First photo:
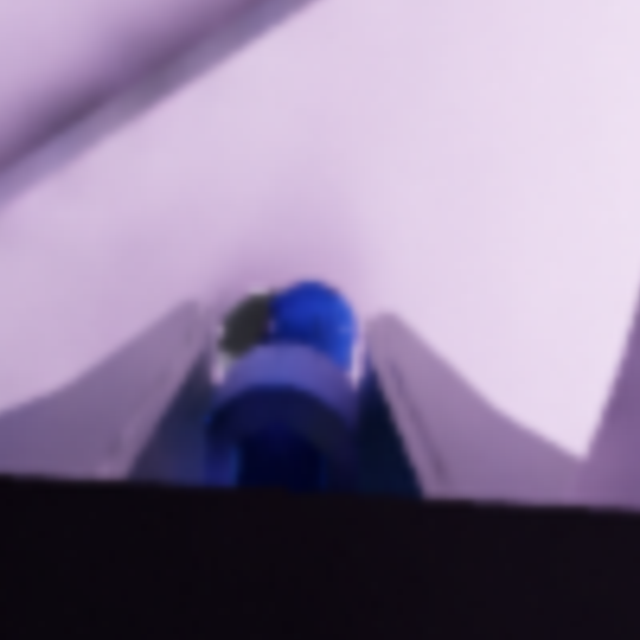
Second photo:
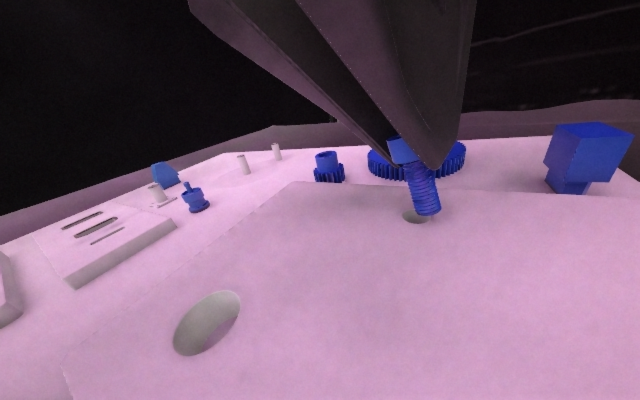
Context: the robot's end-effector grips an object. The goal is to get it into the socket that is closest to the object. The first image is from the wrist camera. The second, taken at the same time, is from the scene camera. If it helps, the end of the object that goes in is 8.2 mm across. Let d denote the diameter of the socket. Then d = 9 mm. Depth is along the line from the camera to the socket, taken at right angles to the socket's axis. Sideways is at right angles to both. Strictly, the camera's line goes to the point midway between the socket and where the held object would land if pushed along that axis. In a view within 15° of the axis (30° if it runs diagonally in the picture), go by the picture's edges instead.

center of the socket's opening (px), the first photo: (269, 347)
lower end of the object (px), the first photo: (310, 329)
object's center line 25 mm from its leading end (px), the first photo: (278, 459)
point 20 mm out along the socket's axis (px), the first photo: (308, 423)
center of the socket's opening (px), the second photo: (416, 215)
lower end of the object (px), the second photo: (428, 210)
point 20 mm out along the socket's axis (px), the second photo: (418, 164)
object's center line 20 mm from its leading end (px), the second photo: (413, 156)
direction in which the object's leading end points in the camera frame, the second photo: [0.40, 0.88, 0.28]
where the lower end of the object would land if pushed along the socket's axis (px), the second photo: (427, 216)
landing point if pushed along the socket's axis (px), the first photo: (304, 319)
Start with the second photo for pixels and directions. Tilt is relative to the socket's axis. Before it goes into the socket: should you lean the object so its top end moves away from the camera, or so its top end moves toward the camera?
toward
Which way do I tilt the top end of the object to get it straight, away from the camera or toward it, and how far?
Toward the camera, 5 degrees
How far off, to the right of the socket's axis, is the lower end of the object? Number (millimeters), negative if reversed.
3.8
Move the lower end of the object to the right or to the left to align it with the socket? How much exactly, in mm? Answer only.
left, 3.8 mm
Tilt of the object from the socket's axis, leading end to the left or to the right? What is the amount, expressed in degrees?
right, 16 degrees
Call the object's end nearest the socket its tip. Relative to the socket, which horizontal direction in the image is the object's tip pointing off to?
Right
